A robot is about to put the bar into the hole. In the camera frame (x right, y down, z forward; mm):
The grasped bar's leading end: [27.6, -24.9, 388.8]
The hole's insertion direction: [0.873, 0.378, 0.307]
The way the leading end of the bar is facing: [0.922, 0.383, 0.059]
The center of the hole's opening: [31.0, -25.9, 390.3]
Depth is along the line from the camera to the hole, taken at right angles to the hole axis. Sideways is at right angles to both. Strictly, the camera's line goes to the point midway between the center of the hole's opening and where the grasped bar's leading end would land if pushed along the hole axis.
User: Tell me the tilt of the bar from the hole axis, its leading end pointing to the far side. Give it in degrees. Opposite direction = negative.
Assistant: -14
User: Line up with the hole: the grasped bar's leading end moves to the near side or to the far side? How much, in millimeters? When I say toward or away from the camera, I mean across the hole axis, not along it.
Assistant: 0.8 mm to the far side
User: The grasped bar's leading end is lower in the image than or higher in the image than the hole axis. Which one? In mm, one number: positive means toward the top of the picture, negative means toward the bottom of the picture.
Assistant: -2.2
